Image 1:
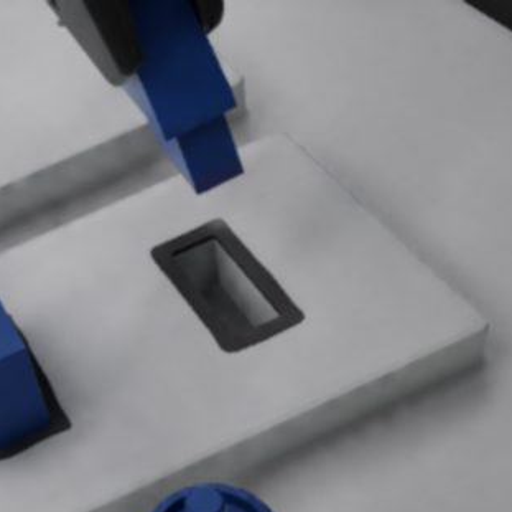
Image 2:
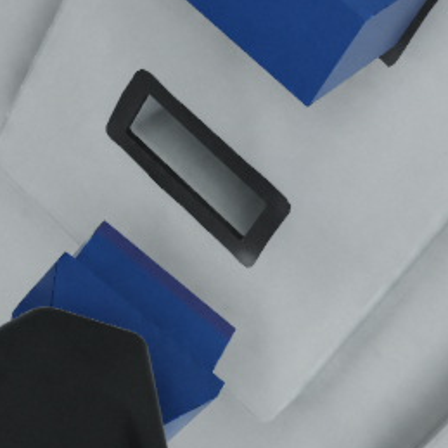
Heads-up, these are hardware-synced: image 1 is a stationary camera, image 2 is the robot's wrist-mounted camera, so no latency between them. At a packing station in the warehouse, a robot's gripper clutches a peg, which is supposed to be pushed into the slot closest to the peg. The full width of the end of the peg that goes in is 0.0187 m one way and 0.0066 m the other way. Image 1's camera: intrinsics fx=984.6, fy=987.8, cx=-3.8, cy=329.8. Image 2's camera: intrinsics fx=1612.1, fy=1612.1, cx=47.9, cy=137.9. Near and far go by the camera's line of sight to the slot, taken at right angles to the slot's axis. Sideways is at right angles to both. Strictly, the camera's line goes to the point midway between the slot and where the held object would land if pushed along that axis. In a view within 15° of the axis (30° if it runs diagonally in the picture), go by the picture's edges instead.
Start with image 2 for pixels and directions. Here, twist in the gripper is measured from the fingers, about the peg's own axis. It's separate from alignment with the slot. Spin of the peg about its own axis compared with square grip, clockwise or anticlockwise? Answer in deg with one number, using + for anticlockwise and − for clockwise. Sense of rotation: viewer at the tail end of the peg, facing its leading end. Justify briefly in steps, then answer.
Across its leading end, its midline runs from [88, 236] to [219, 345]
Square in the fingers, that would run from [85, 240] to [223, 341]
So it's rolled about 5° clockwise
Final answer: -5

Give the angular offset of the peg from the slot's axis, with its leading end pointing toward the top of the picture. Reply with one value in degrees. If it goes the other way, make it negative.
12

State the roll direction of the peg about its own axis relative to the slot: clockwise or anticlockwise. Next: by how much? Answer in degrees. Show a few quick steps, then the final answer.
Across its leading end, its midline runs from [88, 236] to [219, 345]
Matched to the slot, that would run from [84, 242] to [224, 339]
So it's rolled about 6° clockwise
Final answer: clockwise, 6°

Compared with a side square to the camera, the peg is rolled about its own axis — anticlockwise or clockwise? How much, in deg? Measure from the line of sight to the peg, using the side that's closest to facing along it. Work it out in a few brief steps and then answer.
Across its leading end, its midline runs from [88, 236] to [219, 345]
Square to the camera, that would run from [83, 243] to [225, 338]
So it's rolled about 8° clockwise
Final answer: clockwise, 8°

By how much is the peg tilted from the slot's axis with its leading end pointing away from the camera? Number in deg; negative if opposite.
11

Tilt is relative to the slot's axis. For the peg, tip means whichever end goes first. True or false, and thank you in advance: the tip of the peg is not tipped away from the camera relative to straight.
False

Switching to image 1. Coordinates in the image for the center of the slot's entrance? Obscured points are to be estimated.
[223, 282]

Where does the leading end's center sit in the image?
[197, 156]

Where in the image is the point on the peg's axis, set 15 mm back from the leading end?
[161, 61]

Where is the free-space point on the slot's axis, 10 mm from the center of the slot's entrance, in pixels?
[218, 232]

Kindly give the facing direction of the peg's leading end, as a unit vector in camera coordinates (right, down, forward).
[0.42, 0.73, 0.54]

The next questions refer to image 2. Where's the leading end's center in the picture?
[154, 290]

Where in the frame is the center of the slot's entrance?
[194, 166]

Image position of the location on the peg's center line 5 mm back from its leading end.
[137, 315]

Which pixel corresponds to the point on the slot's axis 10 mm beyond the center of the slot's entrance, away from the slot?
[143, 202]

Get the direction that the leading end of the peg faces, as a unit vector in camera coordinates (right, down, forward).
[0.41, -0.46, 0.79]

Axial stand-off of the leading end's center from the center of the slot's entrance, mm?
16.6 mm

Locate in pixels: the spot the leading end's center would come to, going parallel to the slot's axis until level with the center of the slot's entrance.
[239, 225]

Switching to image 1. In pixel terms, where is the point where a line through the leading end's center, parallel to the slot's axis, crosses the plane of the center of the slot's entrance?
[207, 243]

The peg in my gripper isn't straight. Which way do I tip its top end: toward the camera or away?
Toward the camera.

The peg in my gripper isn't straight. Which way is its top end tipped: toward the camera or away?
Away from the camera.
